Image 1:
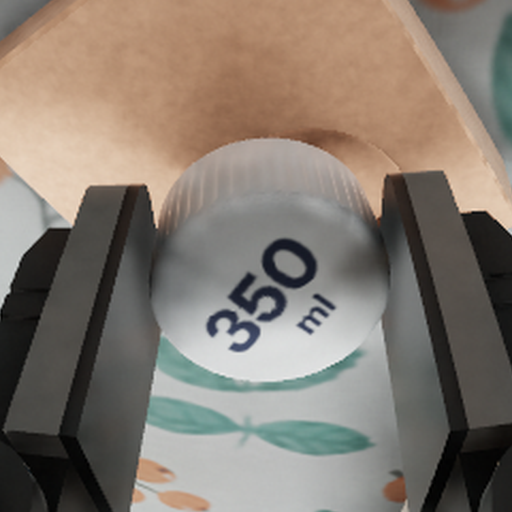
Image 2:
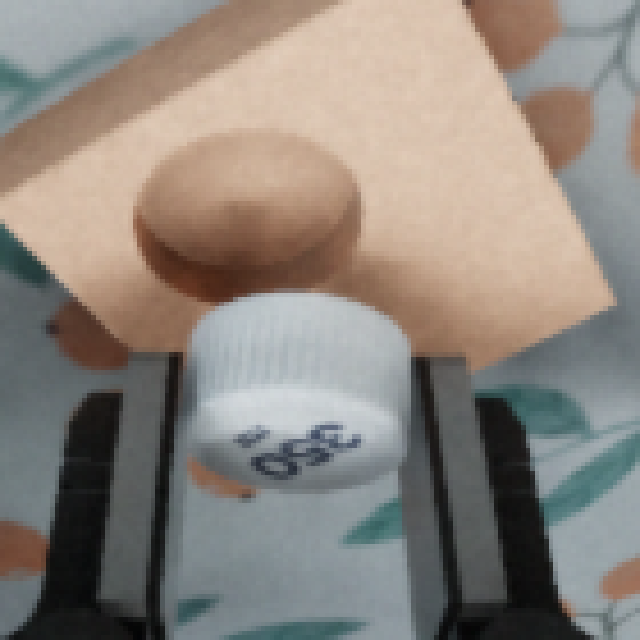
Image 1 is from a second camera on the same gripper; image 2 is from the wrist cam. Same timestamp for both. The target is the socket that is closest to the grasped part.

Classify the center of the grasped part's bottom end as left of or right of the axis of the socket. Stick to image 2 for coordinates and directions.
right
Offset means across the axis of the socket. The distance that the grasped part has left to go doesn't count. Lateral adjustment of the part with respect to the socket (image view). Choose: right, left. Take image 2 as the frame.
Left
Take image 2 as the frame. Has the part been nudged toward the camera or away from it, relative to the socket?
Away from it
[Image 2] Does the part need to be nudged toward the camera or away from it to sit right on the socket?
Toward it
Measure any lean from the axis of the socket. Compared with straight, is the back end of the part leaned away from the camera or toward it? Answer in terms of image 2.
Away from the camera
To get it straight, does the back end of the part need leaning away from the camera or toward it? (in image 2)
Toward the camera
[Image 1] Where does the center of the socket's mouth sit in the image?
(311, 207)
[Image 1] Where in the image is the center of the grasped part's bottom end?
(265, 234)
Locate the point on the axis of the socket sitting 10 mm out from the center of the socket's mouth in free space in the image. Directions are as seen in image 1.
(309, 252)
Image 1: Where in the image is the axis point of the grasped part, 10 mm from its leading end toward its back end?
(269, 278)
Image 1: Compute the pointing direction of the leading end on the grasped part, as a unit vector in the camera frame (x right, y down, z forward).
[0.04, -0.38, 0.93]
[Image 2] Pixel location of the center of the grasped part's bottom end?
(300, 353)
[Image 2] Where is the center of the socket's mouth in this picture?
(248, 223)
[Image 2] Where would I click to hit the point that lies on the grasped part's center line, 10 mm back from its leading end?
(296, 419)
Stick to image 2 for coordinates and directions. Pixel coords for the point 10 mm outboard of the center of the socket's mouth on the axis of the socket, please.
(253, 272)
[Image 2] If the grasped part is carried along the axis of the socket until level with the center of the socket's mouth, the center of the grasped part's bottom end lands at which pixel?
(288, 273)
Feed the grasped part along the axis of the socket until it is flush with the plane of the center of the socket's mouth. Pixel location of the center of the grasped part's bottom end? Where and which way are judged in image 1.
(273, 161)
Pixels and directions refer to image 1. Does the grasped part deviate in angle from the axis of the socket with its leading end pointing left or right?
left
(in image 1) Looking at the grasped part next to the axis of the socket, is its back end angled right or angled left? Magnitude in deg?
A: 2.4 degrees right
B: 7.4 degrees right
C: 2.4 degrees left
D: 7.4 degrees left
B
